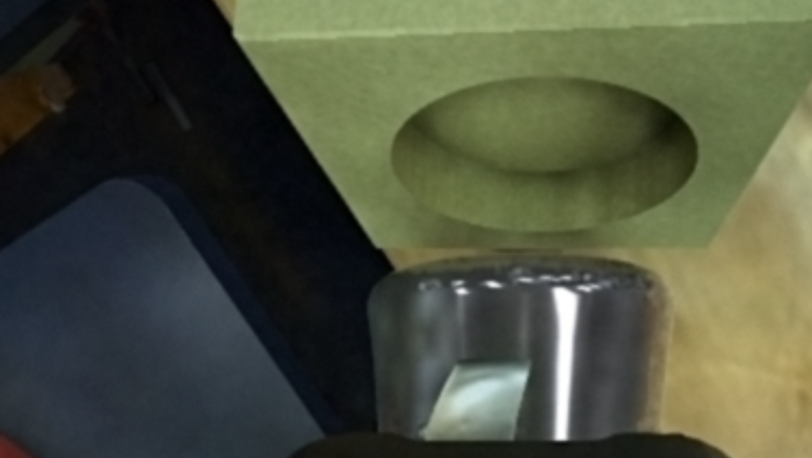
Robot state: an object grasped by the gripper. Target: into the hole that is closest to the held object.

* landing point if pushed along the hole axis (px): (523,165)
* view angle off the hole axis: 62°
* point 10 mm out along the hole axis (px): (540,206)
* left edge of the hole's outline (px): (392,170)
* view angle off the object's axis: 80°
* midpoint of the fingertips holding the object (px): (512,448)
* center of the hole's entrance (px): (540,171)
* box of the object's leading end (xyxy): [383, 248, 659, 298]
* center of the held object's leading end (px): (519,278)

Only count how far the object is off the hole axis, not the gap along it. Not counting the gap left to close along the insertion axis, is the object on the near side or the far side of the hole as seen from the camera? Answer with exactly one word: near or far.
near

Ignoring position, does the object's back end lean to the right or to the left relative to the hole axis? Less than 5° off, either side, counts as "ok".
ok

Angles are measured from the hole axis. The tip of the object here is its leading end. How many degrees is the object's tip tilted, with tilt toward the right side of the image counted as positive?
-2°
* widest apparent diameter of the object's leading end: 276 px
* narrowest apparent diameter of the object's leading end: 51 px

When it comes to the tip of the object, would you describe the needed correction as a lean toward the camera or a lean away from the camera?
Away

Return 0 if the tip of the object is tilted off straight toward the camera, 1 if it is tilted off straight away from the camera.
0
